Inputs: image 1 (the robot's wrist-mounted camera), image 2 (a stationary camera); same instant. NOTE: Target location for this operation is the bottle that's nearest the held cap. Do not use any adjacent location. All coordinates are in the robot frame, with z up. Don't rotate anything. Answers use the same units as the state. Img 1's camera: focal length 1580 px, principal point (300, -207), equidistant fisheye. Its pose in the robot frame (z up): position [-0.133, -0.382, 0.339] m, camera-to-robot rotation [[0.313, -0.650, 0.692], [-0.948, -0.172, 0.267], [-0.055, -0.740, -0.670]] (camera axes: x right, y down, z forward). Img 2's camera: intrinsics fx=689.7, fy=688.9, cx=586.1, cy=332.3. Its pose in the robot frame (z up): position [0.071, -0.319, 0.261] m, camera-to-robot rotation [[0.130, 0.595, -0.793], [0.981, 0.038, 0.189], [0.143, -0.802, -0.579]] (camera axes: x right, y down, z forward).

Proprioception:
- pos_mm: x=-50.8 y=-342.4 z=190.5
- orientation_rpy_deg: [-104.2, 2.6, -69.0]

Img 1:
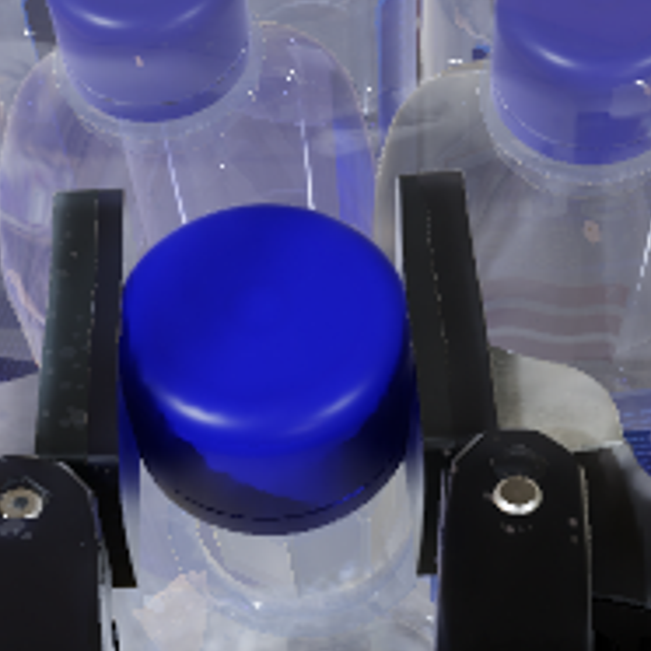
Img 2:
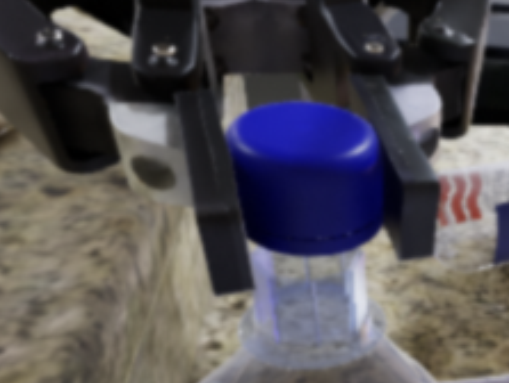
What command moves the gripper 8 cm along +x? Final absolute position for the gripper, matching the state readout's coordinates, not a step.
x=29.2 y=-342.4 z=190.5
